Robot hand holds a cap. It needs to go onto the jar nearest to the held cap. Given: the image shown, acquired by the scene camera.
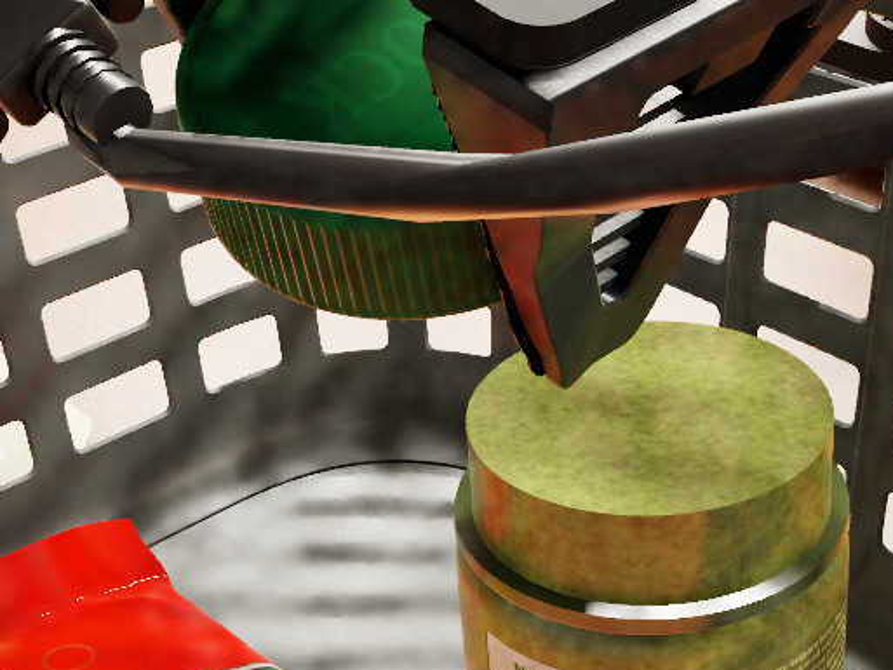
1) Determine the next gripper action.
Swing the cap's tail end 3 degrees right and 21 degrees to the far side, pivoting on its leading end. Move the cap 33.0 mm right. Then slide it straight on.
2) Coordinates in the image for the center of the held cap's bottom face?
(424, 148)
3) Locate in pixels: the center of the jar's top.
(648, 409)
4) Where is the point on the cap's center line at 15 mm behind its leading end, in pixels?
(409, 74)
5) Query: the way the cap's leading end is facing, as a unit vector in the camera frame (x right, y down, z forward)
[0.09, 0.59, 0.80]
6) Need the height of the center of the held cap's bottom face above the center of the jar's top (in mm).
47.2 mm
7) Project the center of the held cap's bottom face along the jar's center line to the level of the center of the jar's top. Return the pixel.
(446, 415)
